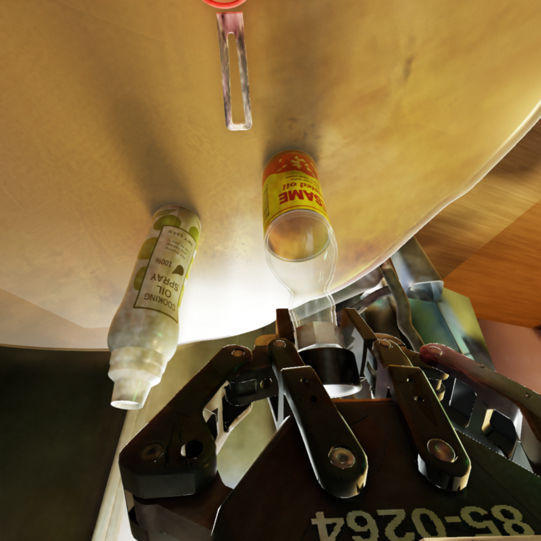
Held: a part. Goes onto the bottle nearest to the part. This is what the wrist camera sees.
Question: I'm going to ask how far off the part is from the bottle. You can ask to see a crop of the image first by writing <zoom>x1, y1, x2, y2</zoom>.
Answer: <zoom>260, 290, 360, 390</zoom>
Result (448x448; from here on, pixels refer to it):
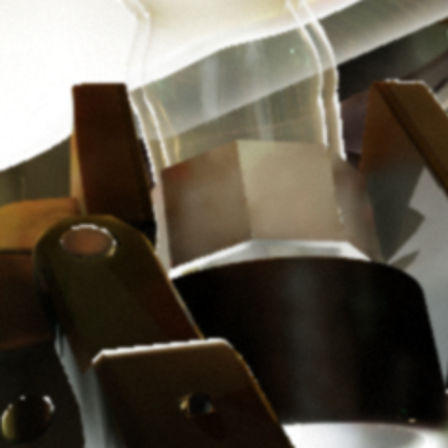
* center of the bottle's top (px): (270, 292)
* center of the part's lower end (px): (271, 303)
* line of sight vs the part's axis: 73°
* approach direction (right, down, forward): [-0.04, -0.75, 0.66]
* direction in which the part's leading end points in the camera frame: [-0.04, -0.82, 0.57]
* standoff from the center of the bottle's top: 6.7 mm
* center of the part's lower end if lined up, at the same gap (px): (278, 342)
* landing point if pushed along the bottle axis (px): (262, 251)

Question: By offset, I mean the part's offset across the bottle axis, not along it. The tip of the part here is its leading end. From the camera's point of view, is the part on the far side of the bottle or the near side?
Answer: The near side

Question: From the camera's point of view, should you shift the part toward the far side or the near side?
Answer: The far side

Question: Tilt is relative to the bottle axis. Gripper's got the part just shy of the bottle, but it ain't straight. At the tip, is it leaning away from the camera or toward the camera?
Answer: Toward

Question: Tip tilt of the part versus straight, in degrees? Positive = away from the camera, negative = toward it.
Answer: -7°

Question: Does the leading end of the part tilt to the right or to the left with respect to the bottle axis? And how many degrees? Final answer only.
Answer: right, 1°
